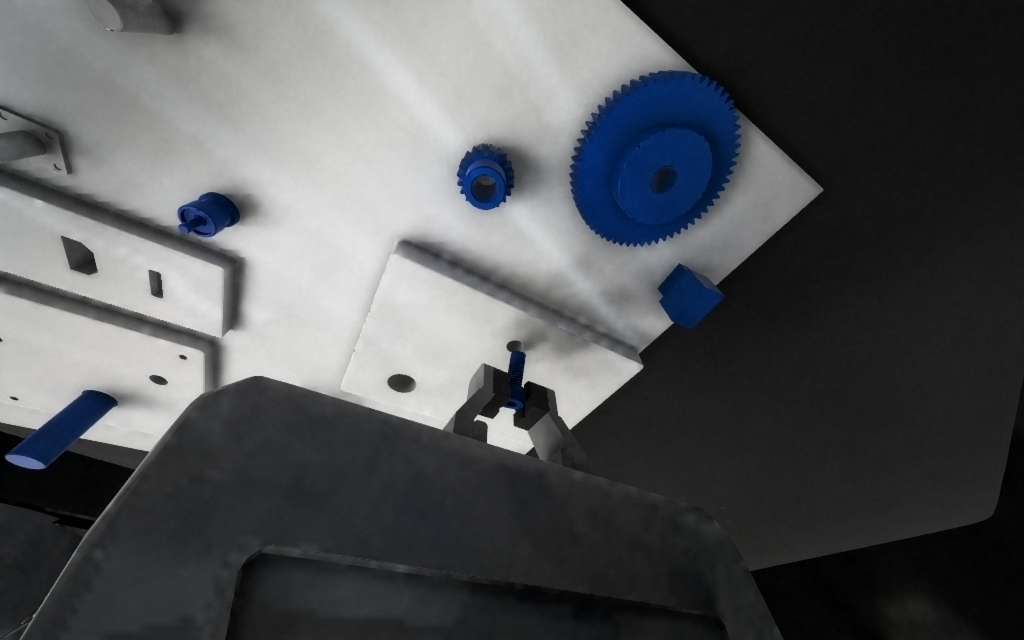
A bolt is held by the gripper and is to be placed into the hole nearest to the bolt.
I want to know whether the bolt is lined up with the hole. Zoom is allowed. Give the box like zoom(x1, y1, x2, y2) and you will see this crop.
zoom(470, 310, 570, 410)
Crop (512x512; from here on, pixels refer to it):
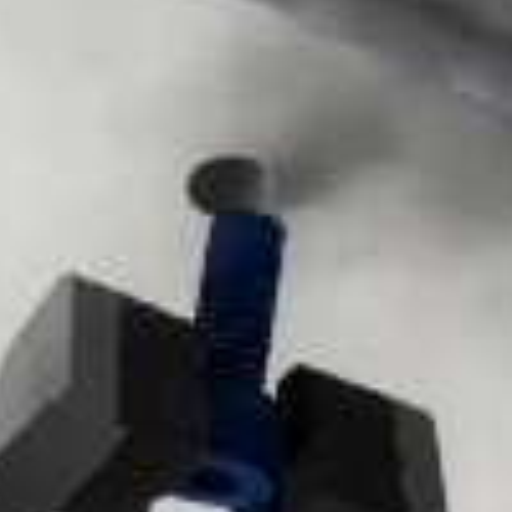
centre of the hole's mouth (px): [230, 188]
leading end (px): [248, 226]
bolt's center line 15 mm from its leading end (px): [228, 355]
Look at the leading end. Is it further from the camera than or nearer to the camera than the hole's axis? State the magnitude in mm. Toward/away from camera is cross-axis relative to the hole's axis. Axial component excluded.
1 mm further
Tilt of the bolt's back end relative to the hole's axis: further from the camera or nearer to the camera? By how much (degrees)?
14° further
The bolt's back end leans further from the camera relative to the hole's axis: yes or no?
yes
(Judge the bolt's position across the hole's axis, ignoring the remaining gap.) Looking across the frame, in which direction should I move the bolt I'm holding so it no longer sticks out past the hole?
To the left.
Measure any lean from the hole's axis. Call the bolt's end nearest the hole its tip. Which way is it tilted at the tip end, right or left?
right
